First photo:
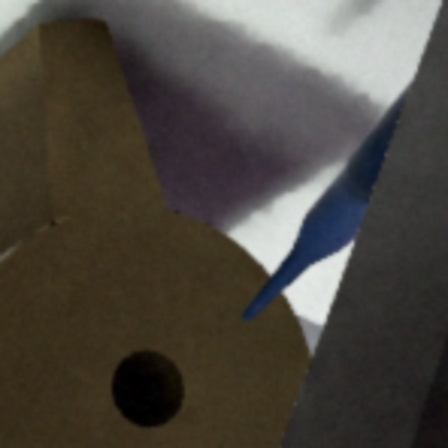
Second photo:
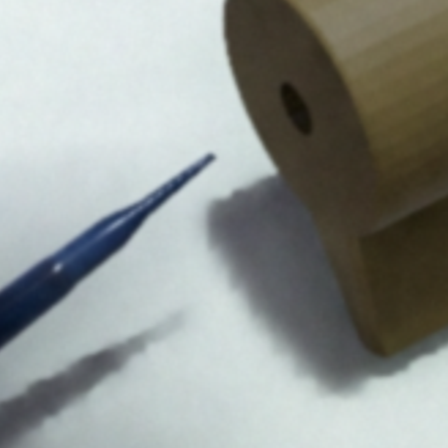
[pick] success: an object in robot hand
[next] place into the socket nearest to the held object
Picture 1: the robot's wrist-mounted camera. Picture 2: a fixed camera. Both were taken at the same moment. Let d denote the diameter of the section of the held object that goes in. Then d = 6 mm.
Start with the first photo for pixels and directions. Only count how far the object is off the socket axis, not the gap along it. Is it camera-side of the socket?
No.
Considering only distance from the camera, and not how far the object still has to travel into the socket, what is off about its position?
It is too far from the camera
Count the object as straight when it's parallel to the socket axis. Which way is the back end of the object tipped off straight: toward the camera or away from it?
The back end is tipped away from the camera.
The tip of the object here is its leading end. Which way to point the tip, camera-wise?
Away from the camera.
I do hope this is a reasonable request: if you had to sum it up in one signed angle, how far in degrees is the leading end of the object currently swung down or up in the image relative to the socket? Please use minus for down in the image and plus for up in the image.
-12°
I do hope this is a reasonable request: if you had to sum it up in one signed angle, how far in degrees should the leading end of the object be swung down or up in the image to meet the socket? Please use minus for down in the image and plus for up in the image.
+12°
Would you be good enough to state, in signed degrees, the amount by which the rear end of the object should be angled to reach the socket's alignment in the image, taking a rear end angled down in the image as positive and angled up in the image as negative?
+12°
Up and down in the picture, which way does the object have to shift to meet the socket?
Down
